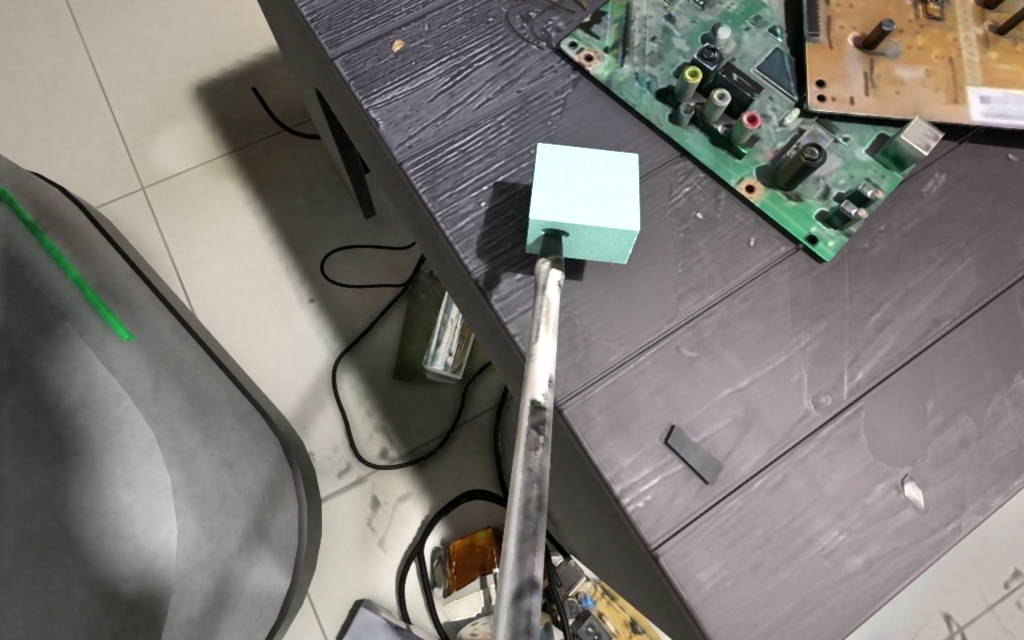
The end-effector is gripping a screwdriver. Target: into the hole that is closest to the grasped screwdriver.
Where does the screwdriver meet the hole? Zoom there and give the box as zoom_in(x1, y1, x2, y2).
zoom_in(500, 190, 600, 290)
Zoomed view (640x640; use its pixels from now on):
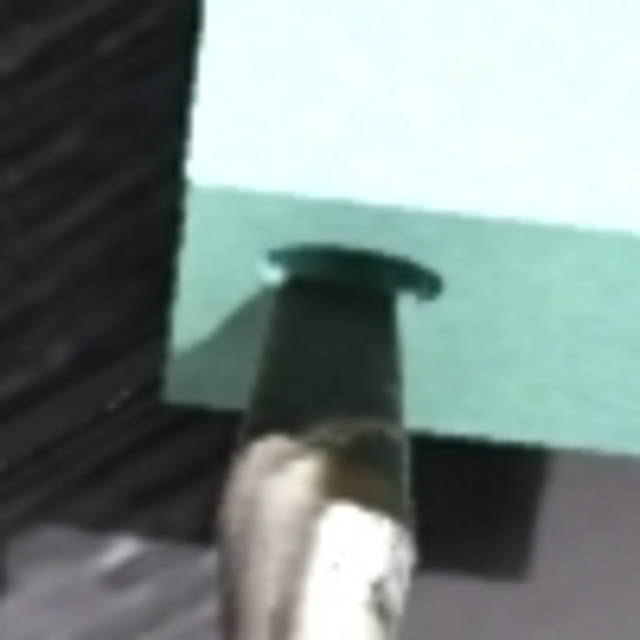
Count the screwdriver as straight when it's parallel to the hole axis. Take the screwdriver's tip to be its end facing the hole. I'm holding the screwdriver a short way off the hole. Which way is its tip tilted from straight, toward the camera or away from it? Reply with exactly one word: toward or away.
away
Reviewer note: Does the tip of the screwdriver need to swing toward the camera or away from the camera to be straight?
The tip needs to swing 22.0° toward the camera.
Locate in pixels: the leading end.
[338, 287]
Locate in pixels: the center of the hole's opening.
[350, 276]
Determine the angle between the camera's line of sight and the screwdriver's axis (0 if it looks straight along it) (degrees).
28.1
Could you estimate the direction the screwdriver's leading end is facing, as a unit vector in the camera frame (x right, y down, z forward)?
[0.11, -0.61, 0.79]
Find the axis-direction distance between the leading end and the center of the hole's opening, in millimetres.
1
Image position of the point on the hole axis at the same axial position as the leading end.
[349, 289]
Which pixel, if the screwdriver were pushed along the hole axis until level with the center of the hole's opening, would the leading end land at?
[339, 273]
